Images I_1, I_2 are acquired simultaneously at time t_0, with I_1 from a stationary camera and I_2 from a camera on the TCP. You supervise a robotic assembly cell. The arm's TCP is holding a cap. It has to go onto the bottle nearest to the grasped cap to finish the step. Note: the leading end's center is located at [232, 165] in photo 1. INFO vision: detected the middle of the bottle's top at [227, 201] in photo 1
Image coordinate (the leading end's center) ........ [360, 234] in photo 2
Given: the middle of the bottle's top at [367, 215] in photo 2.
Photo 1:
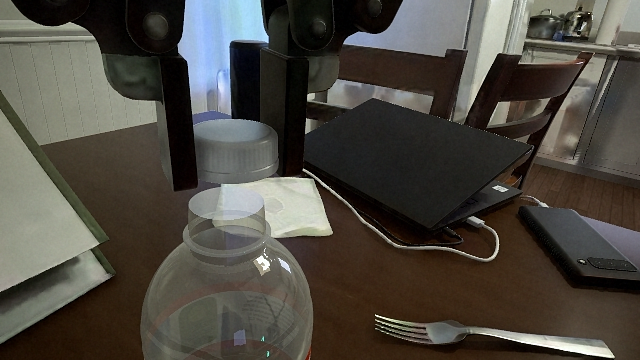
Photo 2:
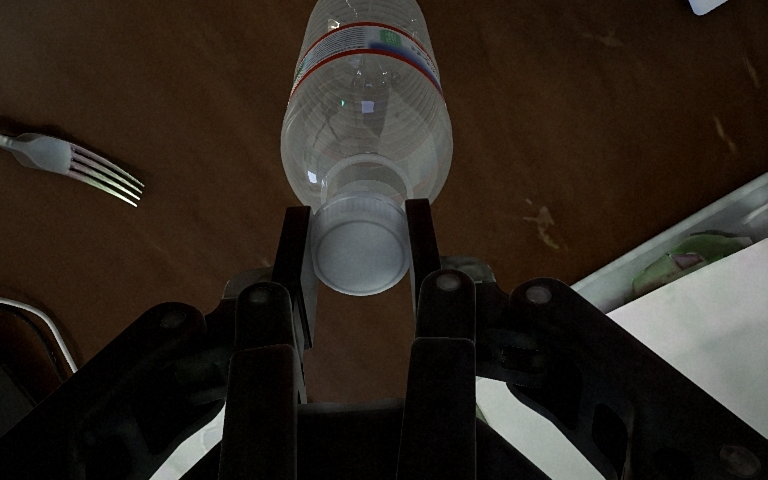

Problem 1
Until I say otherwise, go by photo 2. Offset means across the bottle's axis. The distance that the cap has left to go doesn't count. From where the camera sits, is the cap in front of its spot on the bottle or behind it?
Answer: in front
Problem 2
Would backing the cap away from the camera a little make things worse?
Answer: No
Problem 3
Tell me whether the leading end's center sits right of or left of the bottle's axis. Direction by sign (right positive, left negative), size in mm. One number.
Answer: -1.8
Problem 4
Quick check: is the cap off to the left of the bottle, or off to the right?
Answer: It's off to the left.
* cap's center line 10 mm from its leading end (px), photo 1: [232, 135]
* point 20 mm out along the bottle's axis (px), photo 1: [225, 144]
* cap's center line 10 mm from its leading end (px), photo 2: [360, 254]
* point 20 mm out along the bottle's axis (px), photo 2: [367, 252]
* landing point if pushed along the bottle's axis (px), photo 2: [361, 209]
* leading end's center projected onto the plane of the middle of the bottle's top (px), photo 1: [233, 204]
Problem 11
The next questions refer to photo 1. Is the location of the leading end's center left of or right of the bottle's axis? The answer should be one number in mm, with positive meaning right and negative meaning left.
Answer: 2.1
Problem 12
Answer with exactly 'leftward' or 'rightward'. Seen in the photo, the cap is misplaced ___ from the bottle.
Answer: rightward
